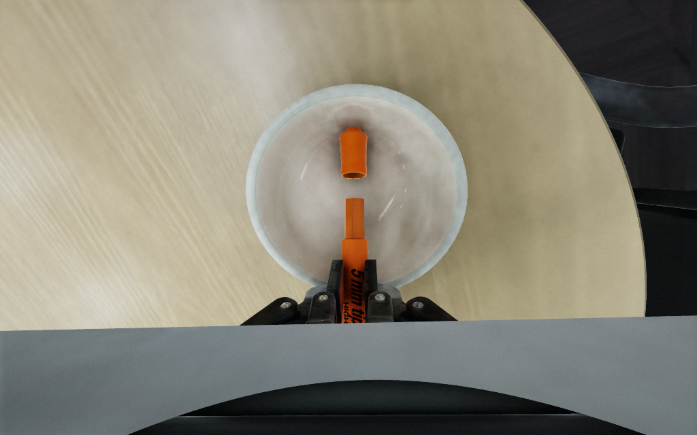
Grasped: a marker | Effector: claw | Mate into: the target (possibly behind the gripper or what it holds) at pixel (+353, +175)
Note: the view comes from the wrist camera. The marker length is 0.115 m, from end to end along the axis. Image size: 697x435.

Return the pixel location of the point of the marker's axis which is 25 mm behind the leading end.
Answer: (354, 236)

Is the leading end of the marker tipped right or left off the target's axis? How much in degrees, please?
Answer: 0 degrees

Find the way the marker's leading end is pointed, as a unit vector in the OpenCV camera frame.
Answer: [0.00, -0.99, 0.13]

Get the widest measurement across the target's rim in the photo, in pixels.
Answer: 22

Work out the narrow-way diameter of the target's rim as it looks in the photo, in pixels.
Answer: 6

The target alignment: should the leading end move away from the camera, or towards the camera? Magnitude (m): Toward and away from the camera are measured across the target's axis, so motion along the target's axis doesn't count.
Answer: Can't tell exactly from this view: probably between 0.0060 m towards and 0.0050 m away. A closer look or another angle would help.

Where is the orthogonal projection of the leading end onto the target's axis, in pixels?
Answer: (354, 199)

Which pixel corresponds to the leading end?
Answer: (354, 199)

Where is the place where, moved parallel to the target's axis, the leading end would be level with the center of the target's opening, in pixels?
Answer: (353, 176)

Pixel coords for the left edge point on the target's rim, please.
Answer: (342, 175)

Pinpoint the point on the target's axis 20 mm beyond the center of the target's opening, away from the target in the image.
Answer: (354, 204)

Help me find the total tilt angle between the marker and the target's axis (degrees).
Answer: 0
